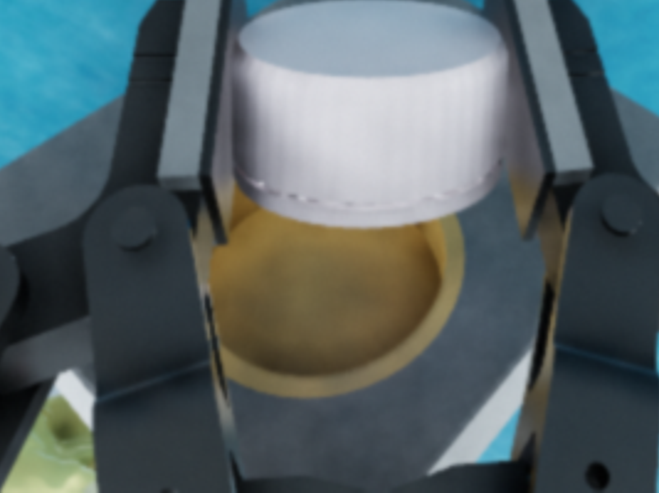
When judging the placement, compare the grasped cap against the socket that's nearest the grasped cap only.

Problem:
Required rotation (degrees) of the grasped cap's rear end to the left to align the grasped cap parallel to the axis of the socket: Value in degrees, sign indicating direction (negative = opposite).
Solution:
1
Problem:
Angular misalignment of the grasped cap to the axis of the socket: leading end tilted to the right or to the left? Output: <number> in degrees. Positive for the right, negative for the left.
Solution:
-1
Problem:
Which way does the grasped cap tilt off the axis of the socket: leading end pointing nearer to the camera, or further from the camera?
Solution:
nearer
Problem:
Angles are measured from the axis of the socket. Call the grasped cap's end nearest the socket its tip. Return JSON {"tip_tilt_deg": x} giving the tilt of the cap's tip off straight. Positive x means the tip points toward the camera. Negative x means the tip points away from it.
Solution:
{"tip_tilt_deg": 26}
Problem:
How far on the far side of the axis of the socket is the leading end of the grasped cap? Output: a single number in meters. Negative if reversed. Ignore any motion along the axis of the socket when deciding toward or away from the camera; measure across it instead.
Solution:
-0.0117
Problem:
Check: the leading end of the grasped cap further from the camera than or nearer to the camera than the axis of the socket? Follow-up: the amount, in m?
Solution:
0.0117 m nearer
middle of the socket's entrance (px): (320,251)
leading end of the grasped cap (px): (369,163)
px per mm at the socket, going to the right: 5.4
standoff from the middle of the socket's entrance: 0.0389 m
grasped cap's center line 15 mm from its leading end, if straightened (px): (370,95)
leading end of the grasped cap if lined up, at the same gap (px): (315,108)
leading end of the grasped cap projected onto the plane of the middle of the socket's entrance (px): (367,306)
